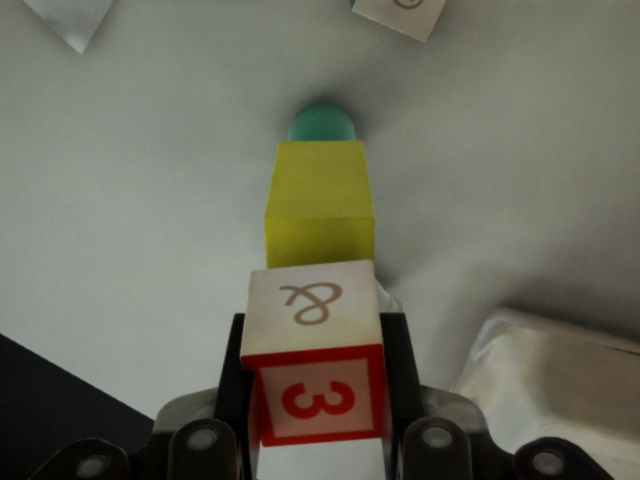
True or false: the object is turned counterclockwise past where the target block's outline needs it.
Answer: True

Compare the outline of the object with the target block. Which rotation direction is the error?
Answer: Counterclockwise

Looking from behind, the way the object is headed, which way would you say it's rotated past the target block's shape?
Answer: Counterclockwise.

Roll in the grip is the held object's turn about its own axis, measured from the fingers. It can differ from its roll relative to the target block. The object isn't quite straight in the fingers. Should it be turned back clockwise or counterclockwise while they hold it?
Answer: It should be turned back clockwise, 6 degrees.

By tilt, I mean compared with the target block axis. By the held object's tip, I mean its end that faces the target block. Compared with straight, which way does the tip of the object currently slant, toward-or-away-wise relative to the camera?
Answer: Toward the camera

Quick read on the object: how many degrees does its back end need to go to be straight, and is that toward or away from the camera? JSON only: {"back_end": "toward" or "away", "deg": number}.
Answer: {"back_end": "toward", "deg": 7}

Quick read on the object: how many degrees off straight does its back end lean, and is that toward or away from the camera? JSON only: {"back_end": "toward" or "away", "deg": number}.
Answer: {"back_end": "away", "deg": 7}

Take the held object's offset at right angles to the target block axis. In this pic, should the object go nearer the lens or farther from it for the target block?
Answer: Nearer
